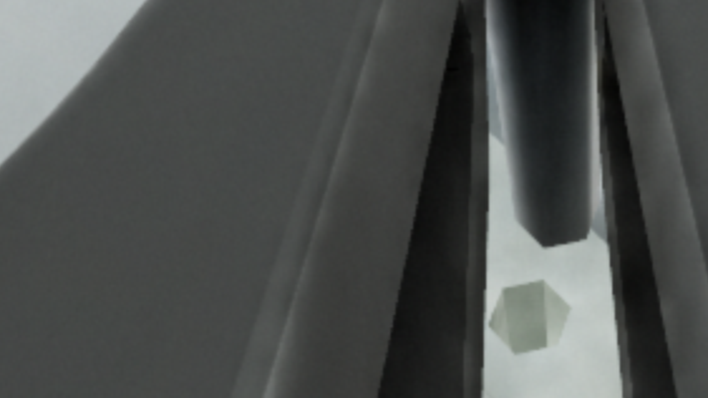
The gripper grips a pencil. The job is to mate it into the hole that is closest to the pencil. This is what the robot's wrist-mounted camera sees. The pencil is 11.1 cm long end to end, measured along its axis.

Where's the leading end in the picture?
(557, 211)
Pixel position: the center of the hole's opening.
(529, 316)
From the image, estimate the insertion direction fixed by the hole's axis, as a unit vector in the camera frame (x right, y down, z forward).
[-0.01, 0.57, 0.82]
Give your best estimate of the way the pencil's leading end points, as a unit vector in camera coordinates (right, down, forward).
[0.01, 0.50, 0.86]
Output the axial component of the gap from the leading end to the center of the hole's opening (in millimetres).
21 mm
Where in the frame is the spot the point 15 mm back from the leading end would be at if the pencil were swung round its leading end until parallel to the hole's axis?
(554, 116)
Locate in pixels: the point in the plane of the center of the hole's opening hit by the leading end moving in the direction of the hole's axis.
(560, 310)
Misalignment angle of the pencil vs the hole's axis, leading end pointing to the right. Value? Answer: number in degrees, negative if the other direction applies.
1
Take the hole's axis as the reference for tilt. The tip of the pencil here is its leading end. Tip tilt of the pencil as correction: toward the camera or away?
As correction, the tip should be tilted 4° toward the camera.
